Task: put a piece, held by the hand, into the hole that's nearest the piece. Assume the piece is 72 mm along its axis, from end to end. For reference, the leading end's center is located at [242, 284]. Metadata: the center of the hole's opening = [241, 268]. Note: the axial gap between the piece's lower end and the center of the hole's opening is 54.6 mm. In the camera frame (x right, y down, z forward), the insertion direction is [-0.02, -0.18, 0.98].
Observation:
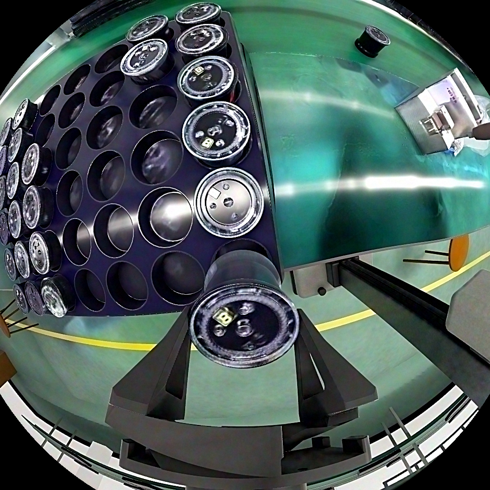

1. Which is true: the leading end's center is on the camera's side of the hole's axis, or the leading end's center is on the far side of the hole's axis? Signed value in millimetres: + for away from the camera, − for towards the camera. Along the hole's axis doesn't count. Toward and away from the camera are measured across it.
0
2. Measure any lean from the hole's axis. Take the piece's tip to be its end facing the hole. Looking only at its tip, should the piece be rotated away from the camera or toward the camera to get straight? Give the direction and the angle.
Away from the camera, 3.8°
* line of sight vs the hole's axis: 17.1 degrees
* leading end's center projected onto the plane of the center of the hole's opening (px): [242, 268]
